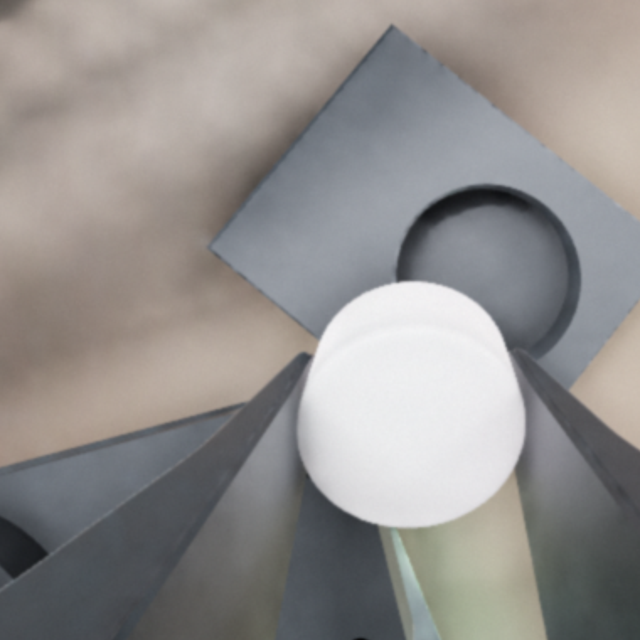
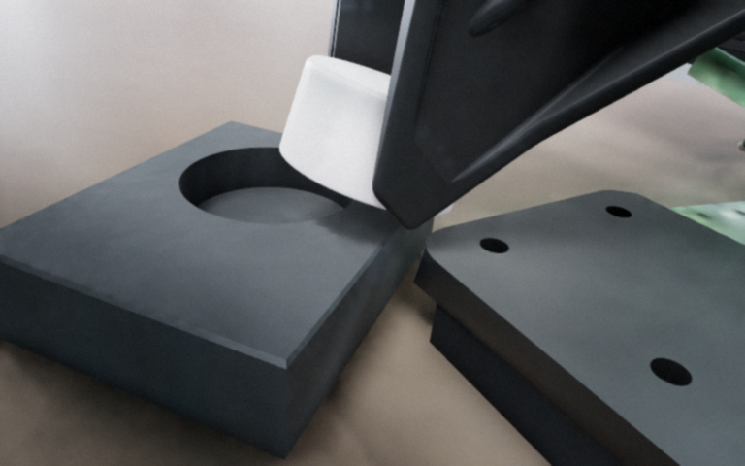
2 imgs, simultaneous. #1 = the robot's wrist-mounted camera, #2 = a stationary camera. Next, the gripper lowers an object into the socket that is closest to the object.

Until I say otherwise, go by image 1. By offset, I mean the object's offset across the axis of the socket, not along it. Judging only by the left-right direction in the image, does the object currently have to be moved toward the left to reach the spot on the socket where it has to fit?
No

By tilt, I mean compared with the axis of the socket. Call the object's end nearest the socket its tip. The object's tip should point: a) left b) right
b

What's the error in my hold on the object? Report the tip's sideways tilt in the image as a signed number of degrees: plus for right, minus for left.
-3°

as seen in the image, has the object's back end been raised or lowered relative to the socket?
it's been lowered.

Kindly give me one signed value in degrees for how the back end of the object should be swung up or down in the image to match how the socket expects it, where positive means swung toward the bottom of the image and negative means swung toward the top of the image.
-16°

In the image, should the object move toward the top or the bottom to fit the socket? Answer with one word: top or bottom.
top

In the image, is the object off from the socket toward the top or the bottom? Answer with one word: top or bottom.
bottom
